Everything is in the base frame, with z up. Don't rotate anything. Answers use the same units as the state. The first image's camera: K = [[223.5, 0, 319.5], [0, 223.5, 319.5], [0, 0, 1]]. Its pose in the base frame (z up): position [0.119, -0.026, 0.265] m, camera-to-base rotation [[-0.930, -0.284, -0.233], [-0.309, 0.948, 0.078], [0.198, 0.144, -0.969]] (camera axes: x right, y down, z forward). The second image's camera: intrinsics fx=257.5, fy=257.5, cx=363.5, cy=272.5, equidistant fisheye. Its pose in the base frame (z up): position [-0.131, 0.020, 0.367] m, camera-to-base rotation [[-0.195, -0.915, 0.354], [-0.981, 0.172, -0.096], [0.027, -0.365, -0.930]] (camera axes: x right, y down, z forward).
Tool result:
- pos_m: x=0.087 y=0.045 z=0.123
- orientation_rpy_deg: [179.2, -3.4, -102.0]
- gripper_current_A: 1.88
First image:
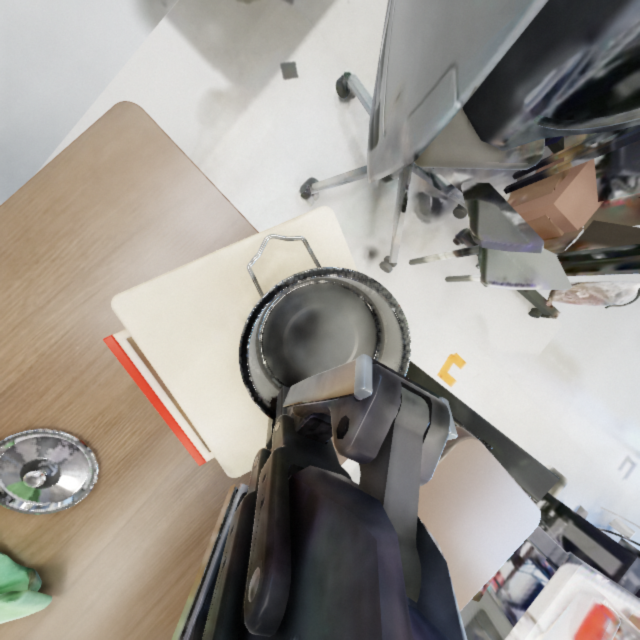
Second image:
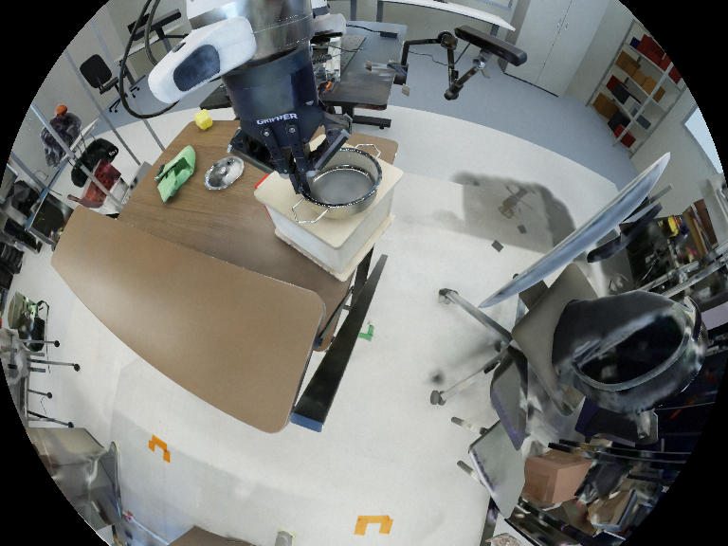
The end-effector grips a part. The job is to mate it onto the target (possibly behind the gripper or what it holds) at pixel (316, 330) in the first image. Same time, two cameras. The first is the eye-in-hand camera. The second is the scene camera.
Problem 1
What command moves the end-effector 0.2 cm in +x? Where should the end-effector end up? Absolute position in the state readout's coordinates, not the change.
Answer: x=0.089 y=0.045 z=0.123
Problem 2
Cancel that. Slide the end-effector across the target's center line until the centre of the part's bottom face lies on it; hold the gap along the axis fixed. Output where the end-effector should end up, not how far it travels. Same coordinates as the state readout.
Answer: x=0.092 y=0.039 z=0.123
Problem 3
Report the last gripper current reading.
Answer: 1.88 A
